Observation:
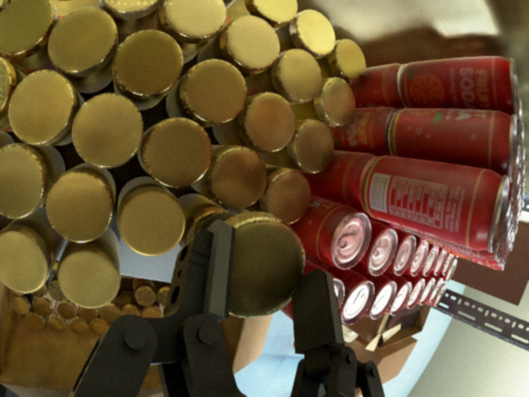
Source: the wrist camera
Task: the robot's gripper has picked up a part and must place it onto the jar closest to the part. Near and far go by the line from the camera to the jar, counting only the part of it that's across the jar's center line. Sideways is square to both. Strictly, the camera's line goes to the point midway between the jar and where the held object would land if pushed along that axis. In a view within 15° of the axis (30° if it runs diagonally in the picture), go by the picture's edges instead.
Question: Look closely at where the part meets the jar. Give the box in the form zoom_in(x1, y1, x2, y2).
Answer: zoom_in(80, 127, 350, 397)
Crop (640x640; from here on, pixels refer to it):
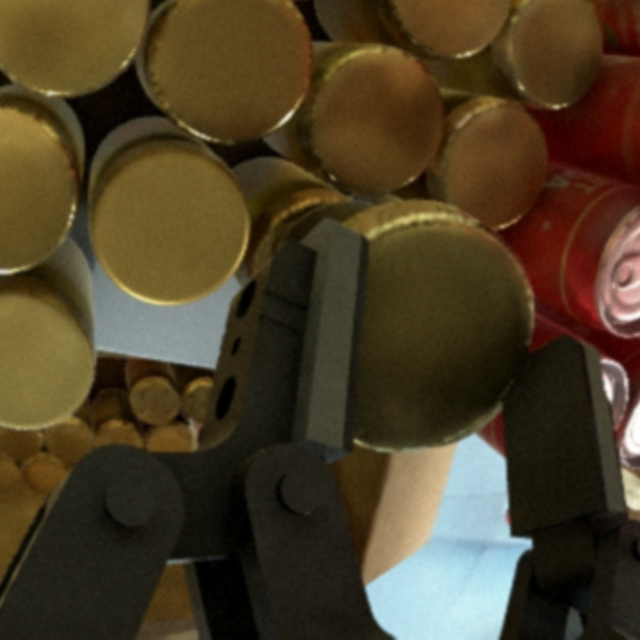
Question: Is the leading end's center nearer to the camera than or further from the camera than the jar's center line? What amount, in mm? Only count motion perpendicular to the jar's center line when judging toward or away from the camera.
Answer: 27 mm nearer
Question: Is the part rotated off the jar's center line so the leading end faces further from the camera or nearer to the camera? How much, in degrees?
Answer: 6.4° further
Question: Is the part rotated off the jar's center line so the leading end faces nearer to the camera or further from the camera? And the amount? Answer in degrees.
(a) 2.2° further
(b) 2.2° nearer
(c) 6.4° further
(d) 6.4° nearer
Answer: c
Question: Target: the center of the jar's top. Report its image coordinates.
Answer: [457, 372]
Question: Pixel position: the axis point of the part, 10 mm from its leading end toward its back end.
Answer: [425, 341]
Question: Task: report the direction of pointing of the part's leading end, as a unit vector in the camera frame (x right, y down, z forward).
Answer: [-0.43, -0.13, 0.89]
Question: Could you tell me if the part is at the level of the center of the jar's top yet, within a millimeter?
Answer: No
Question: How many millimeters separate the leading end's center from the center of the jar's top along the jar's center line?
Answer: 7 mm
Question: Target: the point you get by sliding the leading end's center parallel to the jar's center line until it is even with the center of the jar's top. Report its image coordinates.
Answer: [389, 310]
